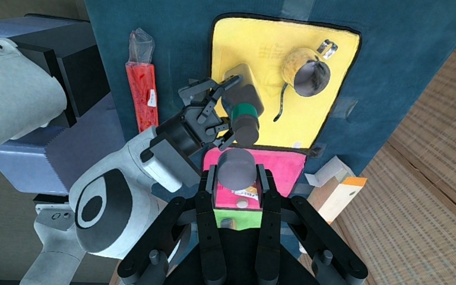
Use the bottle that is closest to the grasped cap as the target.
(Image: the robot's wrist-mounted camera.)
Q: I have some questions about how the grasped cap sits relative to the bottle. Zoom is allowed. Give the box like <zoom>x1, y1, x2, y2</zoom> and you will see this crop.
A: <zoom>190, 90, 290, 190</zoom>
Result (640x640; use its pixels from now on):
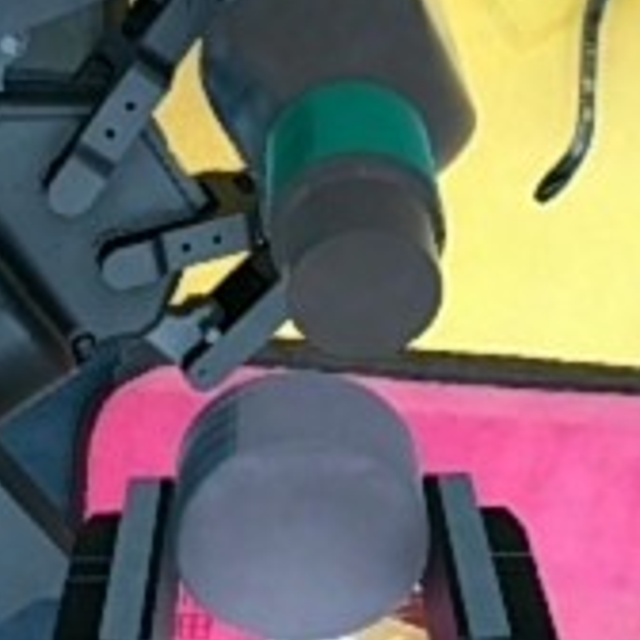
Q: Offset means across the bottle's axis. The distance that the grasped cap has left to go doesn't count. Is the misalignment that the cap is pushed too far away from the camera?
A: No
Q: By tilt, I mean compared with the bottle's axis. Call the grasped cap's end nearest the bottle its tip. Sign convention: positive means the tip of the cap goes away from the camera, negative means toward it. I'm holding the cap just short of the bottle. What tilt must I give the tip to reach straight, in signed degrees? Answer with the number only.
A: -7.3
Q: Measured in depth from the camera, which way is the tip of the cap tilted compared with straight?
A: Away from the camera
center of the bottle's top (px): x=364, y=297
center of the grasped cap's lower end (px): x=297, y=471
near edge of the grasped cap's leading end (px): x=284, y=368
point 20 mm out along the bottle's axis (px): x=373, y=360
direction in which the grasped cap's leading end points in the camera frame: [0.01, -0.51, 0.86]
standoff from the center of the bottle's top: 55 mm
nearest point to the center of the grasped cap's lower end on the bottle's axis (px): x=391, y=493
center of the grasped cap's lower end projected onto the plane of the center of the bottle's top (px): x=285, y=276
